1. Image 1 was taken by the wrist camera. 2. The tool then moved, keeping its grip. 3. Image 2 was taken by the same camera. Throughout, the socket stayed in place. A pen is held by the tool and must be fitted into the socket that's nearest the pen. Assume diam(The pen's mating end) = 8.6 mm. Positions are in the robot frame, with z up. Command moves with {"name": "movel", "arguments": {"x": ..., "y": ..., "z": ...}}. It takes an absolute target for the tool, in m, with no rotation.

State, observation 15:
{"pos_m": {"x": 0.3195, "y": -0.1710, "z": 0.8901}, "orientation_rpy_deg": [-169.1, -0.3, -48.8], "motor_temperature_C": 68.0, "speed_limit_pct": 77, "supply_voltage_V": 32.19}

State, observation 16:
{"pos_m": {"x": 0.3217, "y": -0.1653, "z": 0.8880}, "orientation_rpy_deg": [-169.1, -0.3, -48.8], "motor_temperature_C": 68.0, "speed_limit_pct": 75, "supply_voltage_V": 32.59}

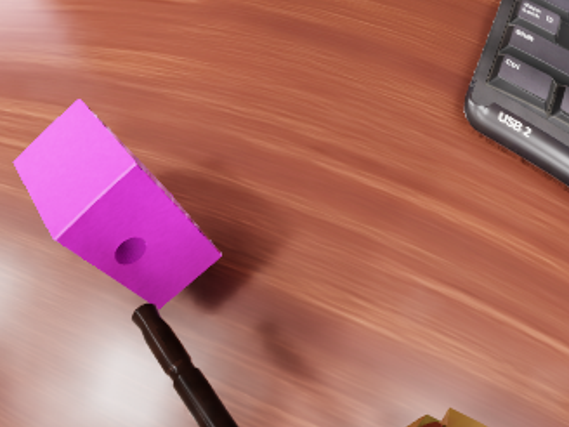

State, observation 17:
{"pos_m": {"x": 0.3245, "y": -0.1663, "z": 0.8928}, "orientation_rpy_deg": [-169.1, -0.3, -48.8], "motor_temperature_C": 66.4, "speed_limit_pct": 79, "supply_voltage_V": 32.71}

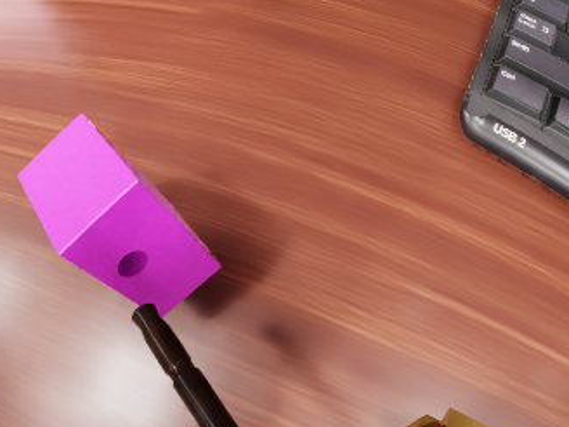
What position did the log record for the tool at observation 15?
{"x": 0.3195, "y": -0.1710, "z": 0.8901}
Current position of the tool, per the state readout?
{"x": 0.3245, "y": -0.1663, "z": 0.8928}
